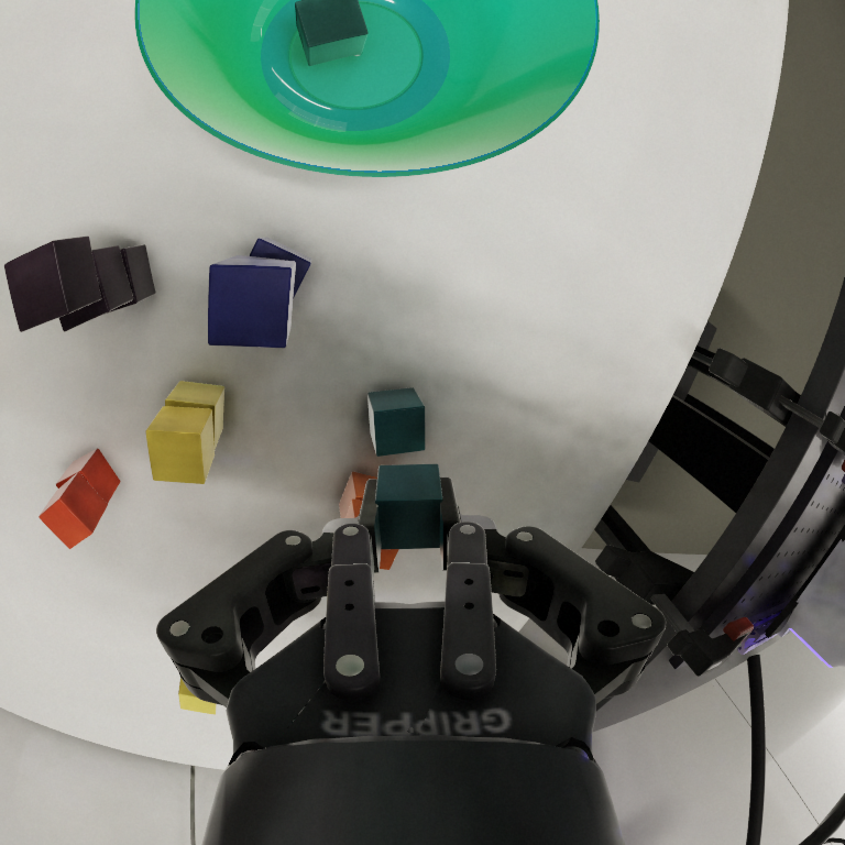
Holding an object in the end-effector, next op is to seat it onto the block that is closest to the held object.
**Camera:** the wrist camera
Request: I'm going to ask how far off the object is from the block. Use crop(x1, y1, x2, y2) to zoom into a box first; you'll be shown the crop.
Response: crop(320, 400, 490, 570)
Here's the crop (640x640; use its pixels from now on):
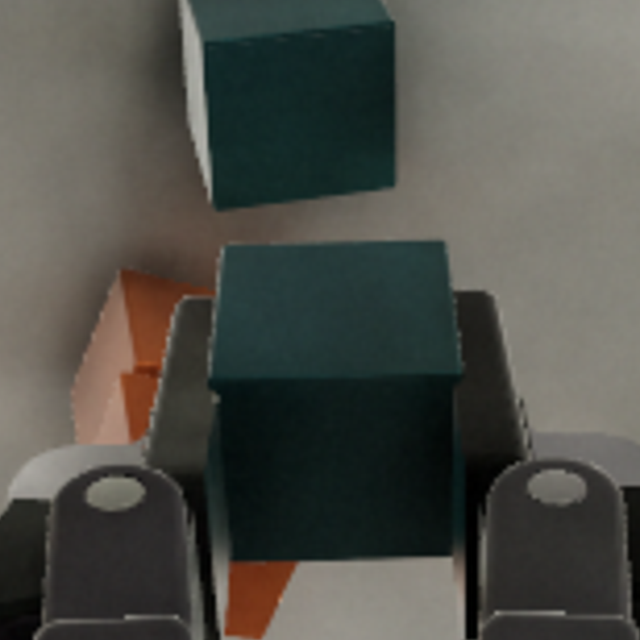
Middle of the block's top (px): (303, 120)
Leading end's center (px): (337, 331)
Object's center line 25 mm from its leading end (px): (338, 472)
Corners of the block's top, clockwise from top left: (200, 43), (398, 20), (399, 191), (212, 215)
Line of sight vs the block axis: 30 degrees
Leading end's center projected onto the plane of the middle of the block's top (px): (282, 184)
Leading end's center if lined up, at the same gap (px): (362, 260)
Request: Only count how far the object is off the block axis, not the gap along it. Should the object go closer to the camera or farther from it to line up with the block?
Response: Closer
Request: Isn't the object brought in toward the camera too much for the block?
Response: No
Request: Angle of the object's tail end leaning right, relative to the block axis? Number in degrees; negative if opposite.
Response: -11
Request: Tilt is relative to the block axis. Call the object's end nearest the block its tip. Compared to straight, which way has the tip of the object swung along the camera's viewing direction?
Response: Away from the camera
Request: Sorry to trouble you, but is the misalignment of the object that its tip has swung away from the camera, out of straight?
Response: Yes
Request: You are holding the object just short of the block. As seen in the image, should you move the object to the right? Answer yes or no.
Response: Yes
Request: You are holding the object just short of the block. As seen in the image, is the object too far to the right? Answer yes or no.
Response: No
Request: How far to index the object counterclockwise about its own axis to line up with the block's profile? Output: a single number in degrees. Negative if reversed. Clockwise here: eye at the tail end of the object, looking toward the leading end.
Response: 0
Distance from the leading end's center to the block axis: 10 mm
